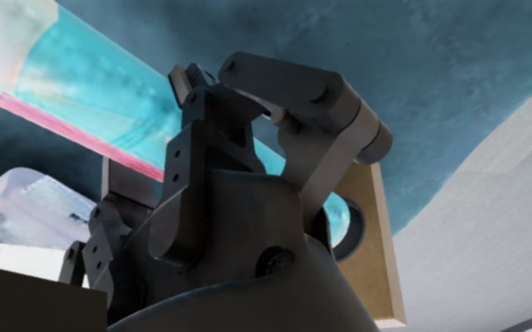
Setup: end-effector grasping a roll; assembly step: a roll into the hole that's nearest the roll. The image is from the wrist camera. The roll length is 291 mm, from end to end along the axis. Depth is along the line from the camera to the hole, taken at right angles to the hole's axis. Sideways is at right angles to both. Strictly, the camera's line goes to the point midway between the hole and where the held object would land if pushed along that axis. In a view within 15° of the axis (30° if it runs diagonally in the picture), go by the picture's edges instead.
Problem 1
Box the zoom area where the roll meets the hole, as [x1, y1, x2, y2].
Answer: [140, 22, 450, 332]
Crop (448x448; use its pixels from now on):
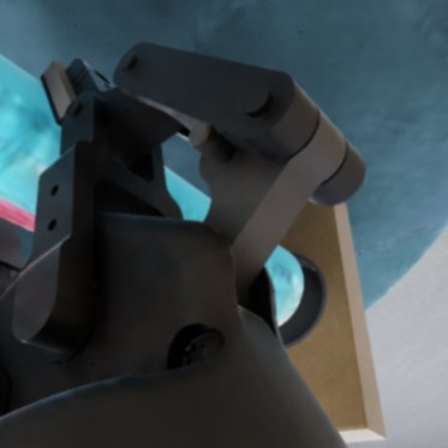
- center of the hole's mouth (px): [275, 299]
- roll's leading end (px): [264, 290]
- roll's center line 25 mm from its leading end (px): [235, 273]
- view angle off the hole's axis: 36 deg
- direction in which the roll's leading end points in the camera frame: [0.65, 0.42, 0.63]
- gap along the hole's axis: 11.9 mm
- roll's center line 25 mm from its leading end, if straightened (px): [238, 270]
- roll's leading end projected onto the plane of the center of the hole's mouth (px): [276, 299]
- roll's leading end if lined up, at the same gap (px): [263, 290]
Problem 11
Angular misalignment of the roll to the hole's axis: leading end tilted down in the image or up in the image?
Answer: up
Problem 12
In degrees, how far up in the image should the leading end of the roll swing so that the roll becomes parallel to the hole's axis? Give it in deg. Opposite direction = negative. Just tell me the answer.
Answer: -5
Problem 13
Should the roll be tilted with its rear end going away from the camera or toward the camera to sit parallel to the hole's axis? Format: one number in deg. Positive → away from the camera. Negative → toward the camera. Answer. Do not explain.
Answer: 0
